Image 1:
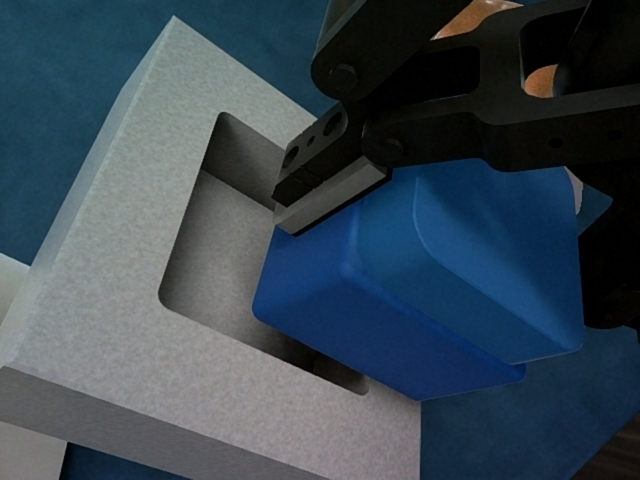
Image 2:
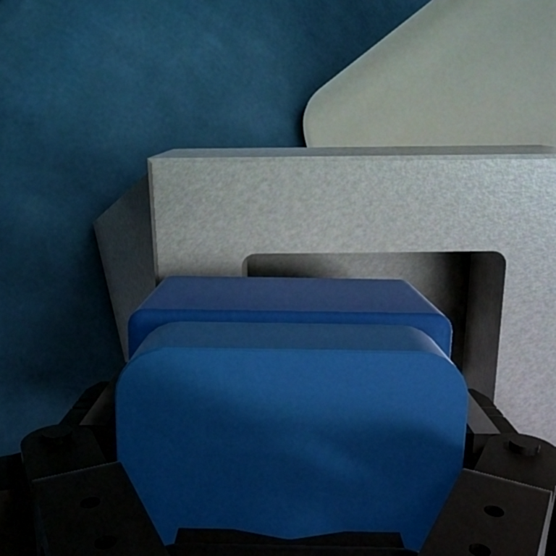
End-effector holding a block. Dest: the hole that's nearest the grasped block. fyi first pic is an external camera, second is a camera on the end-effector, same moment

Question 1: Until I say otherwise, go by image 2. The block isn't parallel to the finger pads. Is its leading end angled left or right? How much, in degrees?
1.0 deg left

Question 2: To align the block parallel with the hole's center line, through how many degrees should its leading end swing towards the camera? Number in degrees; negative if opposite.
3.9

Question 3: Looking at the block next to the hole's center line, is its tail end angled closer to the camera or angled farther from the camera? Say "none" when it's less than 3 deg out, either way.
Closer

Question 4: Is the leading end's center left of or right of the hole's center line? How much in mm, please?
23.8 mm left

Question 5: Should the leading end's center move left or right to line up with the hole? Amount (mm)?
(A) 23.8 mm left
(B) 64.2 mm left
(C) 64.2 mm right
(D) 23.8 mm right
D

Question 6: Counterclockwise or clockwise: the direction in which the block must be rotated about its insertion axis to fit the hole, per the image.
counterclockwise
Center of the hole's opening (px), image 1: (292, 249)
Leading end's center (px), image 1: (360, 267)
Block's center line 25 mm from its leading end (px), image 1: (419, 239)
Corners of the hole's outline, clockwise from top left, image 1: (220, 107), (382, 214), (368, 399), (154, 302)
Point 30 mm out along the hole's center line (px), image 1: (362, 204)
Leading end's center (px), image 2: (284, 397)
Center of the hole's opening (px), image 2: (370, 375)
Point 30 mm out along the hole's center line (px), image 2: (390, 431)
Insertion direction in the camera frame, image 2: [0.00, -0.26, 0.97]
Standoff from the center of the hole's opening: 3.5 mm
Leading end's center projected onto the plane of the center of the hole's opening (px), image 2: (284, 391)
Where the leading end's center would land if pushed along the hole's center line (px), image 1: (352, 271)

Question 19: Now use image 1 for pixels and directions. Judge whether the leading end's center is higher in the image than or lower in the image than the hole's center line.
Lower

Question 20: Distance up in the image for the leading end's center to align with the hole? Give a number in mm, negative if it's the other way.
14.9
